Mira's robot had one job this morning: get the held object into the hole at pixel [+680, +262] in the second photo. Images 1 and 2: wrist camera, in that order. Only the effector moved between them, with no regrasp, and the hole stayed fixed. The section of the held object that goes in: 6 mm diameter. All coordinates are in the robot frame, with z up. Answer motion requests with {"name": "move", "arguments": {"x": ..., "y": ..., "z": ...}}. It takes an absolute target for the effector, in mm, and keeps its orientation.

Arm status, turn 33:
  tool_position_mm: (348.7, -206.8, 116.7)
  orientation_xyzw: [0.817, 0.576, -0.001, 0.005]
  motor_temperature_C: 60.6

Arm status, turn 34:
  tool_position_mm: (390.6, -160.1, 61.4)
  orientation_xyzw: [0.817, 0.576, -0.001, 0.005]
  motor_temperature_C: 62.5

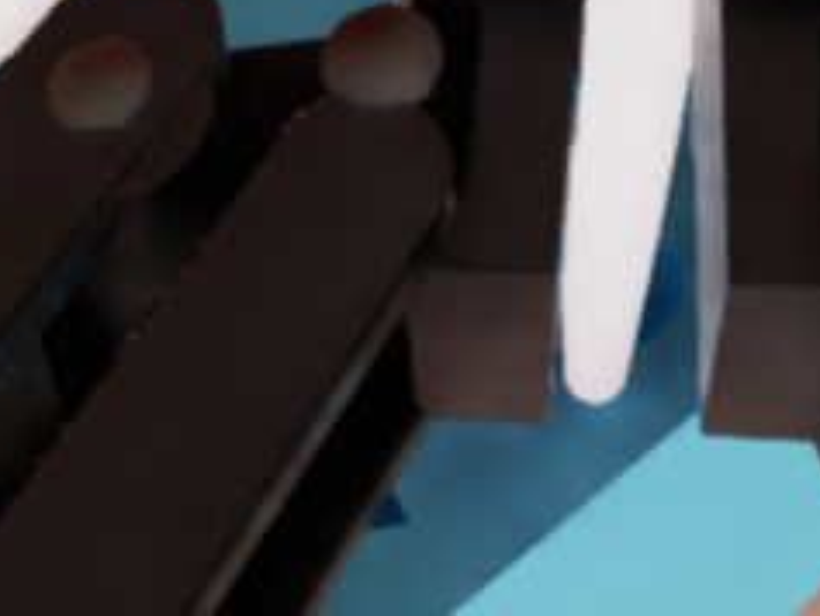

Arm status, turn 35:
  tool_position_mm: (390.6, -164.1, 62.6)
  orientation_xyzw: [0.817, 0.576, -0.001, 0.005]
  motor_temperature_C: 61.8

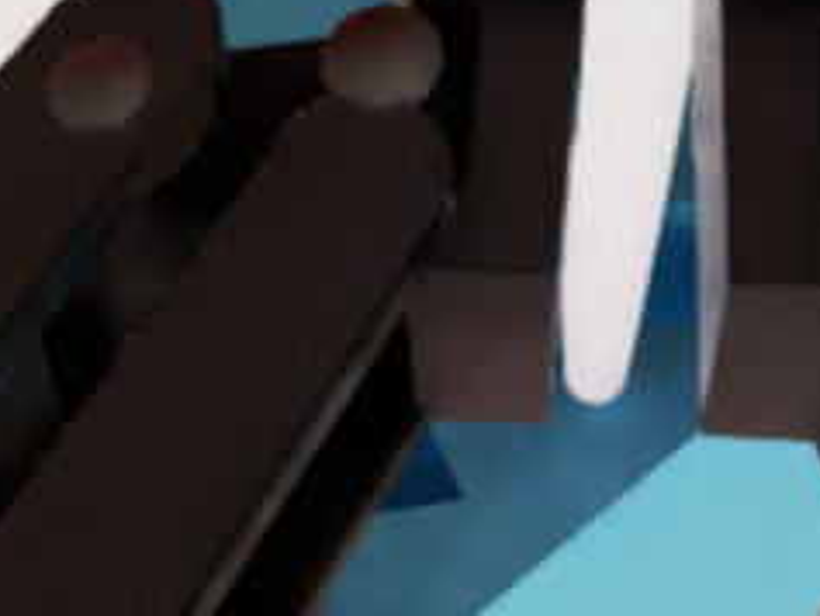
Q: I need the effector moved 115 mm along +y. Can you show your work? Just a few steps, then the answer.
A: Now at (390.6, -164.1, 62.6)
Move by (0.0, 115.0, 0.0)
x: 390.6 + 0.0 = 390.6
y: -164.1 + 115.0 = -49.1
z: 62.6 + 0.0 = 62.6
Answer: {"name": "move", "arguments": {"x": 390.6, "y": -49.1, "z": 62.6}}
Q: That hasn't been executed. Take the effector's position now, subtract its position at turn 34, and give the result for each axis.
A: (0.0, -4.0, 1.2)
